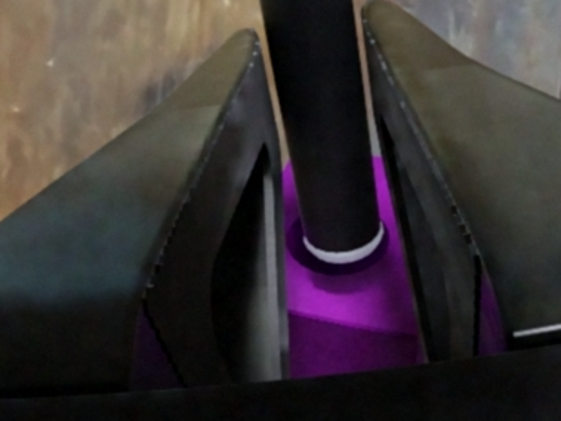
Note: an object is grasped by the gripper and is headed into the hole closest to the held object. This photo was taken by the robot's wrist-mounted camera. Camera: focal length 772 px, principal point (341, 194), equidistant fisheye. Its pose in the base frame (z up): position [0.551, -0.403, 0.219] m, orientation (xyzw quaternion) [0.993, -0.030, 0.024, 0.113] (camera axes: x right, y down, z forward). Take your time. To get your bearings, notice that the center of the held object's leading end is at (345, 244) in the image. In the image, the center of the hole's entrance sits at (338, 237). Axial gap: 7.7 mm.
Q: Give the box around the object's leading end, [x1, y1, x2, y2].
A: [309, 222, 381, 268]

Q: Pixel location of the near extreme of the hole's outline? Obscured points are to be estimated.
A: (339, 275)

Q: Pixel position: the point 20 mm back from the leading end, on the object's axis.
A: (329, 143)

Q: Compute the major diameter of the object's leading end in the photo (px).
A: 72

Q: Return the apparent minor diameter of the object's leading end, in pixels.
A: 46

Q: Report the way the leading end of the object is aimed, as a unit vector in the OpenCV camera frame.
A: [0.12, 0.80, 0.58]

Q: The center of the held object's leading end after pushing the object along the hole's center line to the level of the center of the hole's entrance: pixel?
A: (346, 275)

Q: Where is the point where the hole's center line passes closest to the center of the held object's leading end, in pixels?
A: (336, 206)

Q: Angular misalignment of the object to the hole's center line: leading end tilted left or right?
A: Right

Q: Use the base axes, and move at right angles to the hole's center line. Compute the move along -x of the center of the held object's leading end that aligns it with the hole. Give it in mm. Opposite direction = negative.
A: 0.7

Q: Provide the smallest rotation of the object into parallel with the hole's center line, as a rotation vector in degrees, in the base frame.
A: [5, 3, -5]

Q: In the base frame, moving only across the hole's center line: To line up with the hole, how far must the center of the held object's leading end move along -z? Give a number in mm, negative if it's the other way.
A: 8.5

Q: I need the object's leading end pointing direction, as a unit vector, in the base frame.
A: [0.09, -0.92, -0.38]

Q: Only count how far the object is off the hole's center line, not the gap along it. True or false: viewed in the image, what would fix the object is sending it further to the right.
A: False

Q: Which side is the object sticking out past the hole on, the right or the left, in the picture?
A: right

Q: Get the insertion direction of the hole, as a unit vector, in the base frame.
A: [0.00, -0.88, -0.47]

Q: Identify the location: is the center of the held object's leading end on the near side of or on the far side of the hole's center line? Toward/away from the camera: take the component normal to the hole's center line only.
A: Near side

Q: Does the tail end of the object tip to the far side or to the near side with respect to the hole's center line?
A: Far side

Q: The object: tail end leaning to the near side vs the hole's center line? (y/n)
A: No

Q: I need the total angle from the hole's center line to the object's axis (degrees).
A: 8
